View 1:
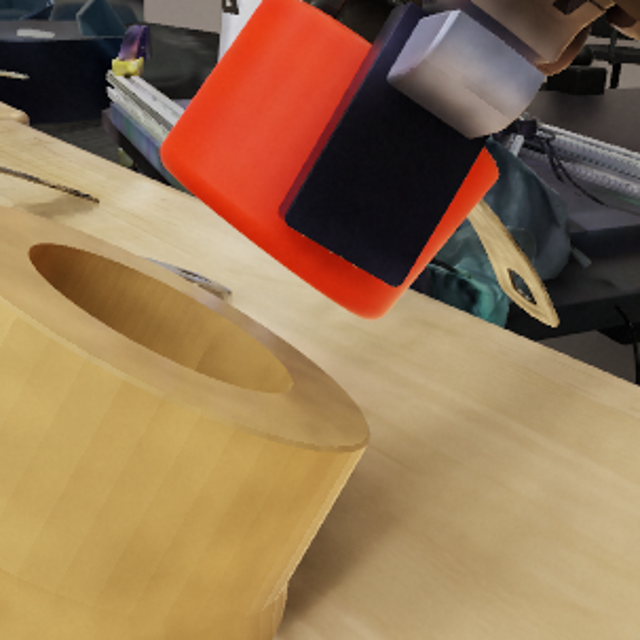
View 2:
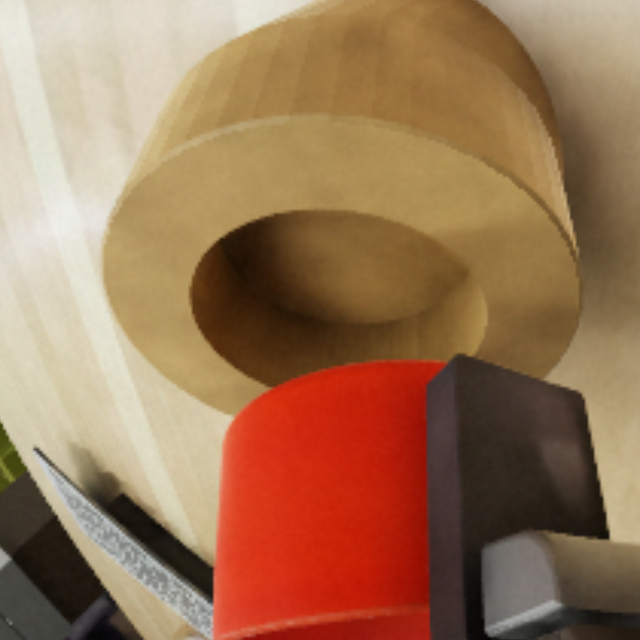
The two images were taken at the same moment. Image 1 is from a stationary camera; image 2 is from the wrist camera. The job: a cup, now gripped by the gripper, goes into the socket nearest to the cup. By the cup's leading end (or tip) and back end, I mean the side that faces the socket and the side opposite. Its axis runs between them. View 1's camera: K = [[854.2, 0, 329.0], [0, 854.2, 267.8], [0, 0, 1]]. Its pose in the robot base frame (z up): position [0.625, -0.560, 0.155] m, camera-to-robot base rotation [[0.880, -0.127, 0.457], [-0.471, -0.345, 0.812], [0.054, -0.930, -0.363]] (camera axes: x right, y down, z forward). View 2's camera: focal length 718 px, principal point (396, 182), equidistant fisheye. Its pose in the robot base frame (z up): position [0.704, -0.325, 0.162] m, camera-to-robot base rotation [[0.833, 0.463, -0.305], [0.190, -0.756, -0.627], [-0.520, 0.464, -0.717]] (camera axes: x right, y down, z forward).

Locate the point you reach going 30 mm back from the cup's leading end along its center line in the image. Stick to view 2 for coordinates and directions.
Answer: (400, 613)

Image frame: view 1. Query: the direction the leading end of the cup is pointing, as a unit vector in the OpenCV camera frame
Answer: [-0.61, 0.79, 0.03]

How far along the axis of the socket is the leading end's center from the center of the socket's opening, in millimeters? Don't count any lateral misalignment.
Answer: 20.2 mm

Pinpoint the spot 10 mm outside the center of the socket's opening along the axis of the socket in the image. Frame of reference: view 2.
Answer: (331, 367)

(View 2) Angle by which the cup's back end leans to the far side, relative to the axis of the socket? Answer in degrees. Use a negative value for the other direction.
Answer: 4

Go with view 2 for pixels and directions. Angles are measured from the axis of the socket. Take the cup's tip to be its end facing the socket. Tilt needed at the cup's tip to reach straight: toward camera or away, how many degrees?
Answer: Away, 4°

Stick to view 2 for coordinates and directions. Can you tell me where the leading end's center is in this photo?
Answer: (380, 435)

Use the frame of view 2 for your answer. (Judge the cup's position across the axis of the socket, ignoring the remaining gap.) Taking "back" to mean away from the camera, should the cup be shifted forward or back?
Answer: forward

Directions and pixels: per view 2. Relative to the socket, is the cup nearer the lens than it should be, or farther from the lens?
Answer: Farther

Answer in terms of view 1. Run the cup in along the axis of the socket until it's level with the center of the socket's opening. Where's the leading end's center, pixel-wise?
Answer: (212, 337)

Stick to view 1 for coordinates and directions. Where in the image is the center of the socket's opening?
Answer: (166, 315)

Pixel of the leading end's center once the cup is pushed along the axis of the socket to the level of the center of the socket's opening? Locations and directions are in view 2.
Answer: (385, 338)

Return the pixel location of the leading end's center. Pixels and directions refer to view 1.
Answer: (265, 242)

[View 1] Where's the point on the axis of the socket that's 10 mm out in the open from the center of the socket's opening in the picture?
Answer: (192, 267)

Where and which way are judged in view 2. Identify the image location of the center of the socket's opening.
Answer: (336, 321)

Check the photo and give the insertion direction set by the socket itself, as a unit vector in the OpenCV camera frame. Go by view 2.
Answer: [0.03, -0.63, 0.77]

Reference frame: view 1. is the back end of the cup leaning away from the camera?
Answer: yes

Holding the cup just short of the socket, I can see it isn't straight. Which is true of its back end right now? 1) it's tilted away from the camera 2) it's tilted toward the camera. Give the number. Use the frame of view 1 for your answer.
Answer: 1
